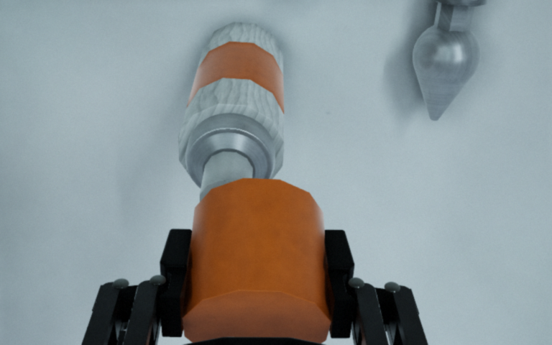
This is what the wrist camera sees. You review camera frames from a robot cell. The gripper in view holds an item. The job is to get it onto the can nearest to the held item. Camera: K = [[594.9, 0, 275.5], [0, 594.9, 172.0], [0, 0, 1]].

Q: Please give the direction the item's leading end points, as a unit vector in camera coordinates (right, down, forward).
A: [0.00, -0.74, 0.68]
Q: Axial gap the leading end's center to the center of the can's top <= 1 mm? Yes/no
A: no
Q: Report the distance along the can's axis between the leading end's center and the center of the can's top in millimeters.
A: 12.3 mm
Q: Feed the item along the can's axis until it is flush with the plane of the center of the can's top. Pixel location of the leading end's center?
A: [259, 198]
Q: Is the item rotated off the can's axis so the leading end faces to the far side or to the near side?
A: near side
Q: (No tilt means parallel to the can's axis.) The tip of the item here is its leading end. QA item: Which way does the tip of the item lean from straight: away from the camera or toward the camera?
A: The tip leans 14° toward the camera.
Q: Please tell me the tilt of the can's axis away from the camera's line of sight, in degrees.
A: 36
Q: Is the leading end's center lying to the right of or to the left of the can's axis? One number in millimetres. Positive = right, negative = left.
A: 11.9
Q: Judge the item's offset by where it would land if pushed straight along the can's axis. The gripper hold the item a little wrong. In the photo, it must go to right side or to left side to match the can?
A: Left side
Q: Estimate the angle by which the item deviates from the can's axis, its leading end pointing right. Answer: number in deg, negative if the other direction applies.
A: -2
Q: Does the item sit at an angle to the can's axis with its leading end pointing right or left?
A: left
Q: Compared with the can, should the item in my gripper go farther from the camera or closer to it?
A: It should go farther from the camera.
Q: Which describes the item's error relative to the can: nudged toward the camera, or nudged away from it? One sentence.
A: It's nudged toward the camera.
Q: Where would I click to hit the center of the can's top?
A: [225, 201]
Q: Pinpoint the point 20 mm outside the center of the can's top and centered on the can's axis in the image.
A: [220, 238]
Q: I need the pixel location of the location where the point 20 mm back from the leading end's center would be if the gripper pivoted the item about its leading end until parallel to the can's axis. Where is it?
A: [256, 260]
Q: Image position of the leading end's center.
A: [258, 220]
